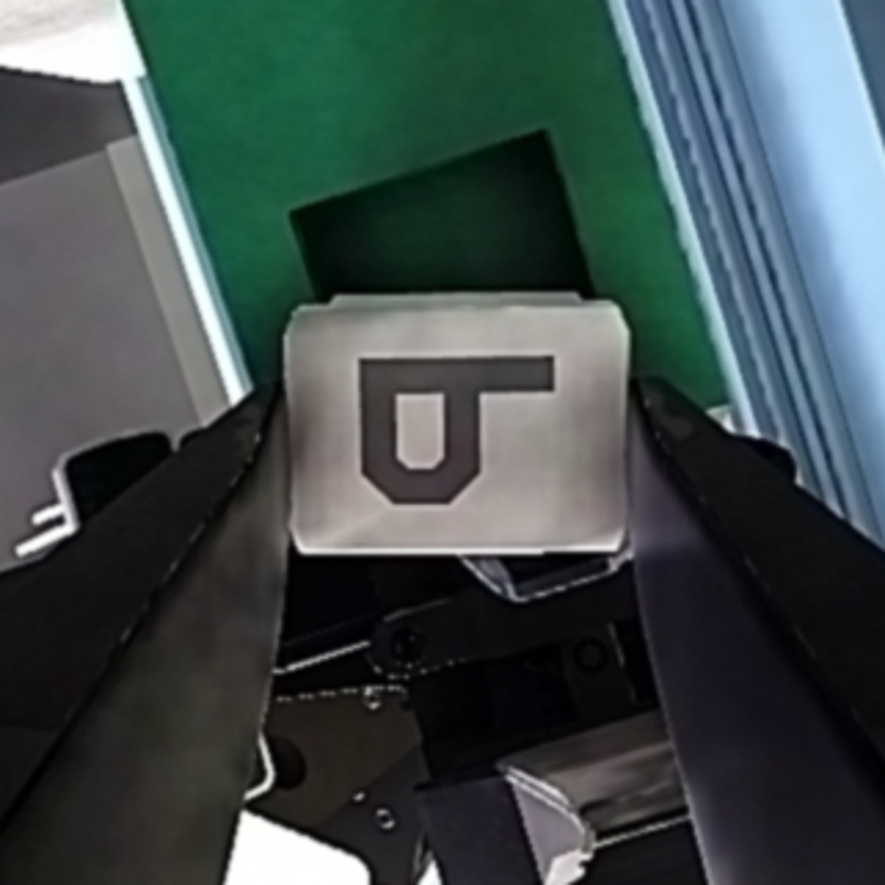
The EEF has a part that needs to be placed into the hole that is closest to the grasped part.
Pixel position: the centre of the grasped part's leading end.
x=457, y=408

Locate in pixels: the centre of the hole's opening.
x=456, y=294

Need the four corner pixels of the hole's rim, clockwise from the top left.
x=286, y=211, x=548, y=127, x=626, y=376, x=367, y=457

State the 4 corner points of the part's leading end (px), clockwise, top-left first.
x=333, y=294, x=578, y=291, x=580, y=520, x=338, y=523

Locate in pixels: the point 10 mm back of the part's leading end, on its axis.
x=457, y=428

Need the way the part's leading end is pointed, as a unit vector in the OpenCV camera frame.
[0.03, -0.09, 1.00]

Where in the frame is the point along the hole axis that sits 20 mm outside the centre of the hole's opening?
x=459, y=320

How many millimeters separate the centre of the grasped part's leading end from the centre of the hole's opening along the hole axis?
Hard to tell from nearly end-on: probably 0 to 11 mm. A side view would settle it.

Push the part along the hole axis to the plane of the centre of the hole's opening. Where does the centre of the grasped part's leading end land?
x=456, y=400

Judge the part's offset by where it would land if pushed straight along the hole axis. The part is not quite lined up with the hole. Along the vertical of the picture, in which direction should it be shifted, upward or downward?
Upward

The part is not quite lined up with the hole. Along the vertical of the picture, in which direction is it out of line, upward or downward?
Downward

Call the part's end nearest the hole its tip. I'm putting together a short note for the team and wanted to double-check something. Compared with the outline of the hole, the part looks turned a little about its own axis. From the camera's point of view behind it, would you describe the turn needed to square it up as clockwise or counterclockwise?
Counterclockwise

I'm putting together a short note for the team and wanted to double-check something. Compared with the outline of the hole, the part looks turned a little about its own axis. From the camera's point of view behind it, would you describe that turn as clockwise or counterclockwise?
Clockwise

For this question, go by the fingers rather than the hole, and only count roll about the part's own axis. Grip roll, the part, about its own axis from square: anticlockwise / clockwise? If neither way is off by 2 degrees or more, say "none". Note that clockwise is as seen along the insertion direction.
none

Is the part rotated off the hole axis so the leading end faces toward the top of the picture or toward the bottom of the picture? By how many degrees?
down, 0.1 degrees

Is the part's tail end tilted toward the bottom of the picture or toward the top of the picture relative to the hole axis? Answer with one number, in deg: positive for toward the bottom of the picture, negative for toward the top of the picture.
-0.1

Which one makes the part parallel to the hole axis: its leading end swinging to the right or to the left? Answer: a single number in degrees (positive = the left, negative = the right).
0.5
